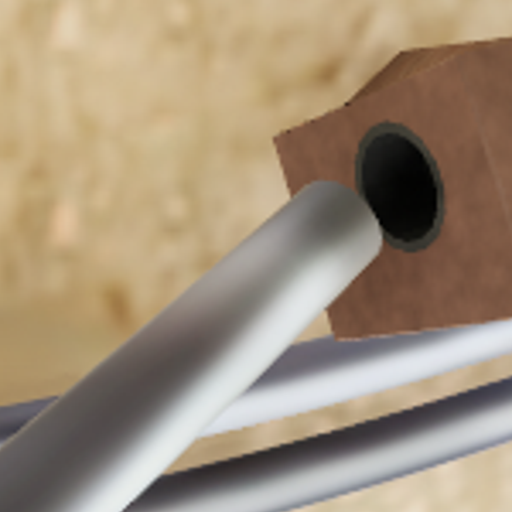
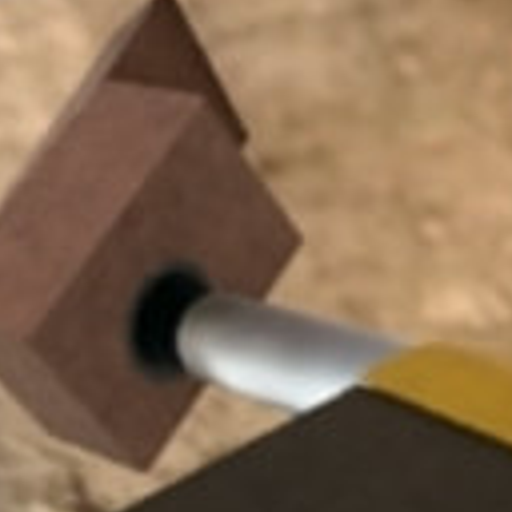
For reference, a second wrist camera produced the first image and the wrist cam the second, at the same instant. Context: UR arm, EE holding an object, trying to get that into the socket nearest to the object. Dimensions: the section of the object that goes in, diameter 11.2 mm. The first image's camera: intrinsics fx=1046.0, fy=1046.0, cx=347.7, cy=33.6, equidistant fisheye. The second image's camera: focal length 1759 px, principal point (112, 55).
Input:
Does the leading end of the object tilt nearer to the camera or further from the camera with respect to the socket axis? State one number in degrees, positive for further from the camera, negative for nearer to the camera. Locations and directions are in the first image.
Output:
9
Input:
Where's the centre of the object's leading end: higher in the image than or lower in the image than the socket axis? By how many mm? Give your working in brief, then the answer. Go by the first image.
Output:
Leading end at (338, 223), socket at (398, 187)
Gap along the axis ≈ 10.6 mm
Pushed straight in, it lands at (408, 200)
Its miss has a component of 15.4 px toward the bottom of the picture
Scale that way ≈ 8.34 px/mm
Offset = 15.4 / 8.34 = 1.8 mm
Final answer: Lower, 1.8 mm
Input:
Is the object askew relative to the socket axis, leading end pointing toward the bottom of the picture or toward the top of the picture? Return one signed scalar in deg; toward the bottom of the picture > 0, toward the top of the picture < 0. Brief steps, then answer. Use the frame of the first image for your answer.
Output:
Leading end at (338, 223)
30 mm back along its center line: (167, 383)
If it were straight, that would be at (100, 296)
The difference has a component of 100.9 px toward the bottom of the picture
At about 10.31 px/mm, that's 100.9 / 10.31 = 9.8 mm
Its back end leans asin(9.8 / 30) = 19° that way, so its leading end points toward the top of the picture
Final answer: -19
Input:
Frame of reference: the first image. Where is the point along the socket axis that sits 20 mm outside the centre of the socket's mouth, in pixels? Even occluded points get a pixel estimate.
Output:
(261, 229)
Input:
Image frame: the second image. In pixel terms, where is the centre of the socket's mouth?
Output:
(172, 321)
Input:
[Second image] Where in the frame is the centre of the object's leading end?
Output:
(219, 337)
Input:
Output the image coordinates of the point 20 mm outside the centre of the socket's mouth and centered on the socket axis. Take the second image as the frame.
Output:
(285, 356)
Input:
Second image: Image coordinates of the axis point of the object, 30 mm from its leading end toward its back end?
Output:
(335, 375)
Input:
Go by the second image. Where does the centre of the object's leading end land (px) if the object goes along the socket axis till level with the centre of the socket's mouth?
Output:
(161, 319)
